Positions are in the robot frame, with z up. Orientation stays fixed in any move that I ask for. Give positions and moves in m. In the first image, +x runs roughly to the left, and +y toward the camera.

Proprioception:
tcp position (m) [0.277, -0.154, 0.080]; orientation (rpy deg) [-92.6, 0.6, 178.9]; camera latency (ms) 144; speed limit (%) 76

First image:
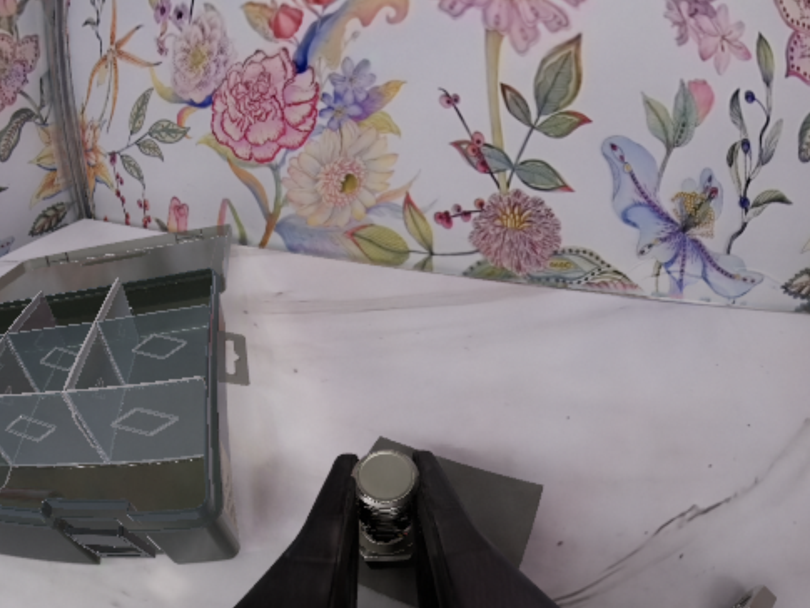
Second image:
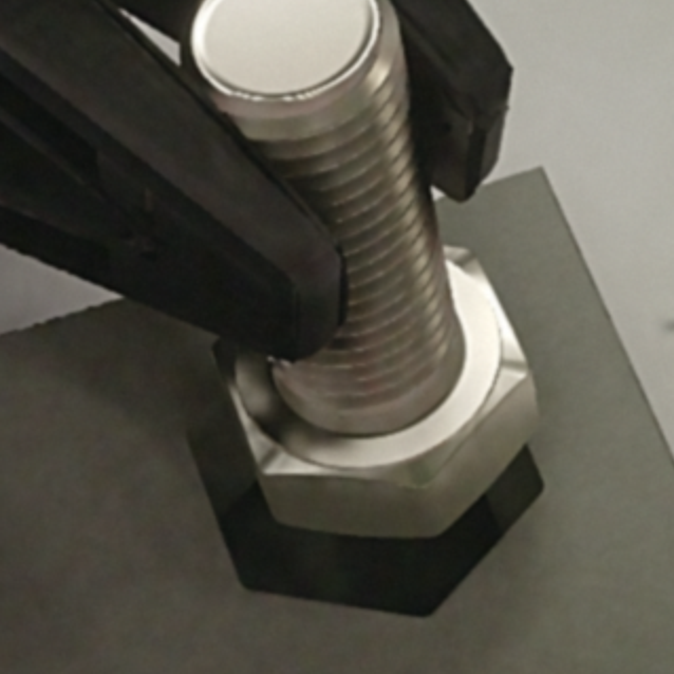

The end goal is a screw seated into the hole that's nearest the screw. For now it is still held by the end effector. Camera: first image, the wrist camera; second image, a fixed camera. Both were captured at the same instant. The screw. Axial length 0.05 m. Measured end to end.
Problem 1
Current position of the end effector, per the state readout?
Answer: [0.277, -0.154, 0.080]
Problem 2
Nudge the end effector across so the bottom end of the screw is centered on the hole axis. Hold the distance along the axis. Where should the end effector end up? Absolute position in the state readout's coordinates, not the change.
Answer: [0.275, -0.154, 0.080]
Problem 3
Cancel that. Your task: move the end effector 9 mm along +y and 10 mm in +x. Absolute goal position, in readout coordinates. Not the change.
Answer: [0.287, -0.145, 0.080]
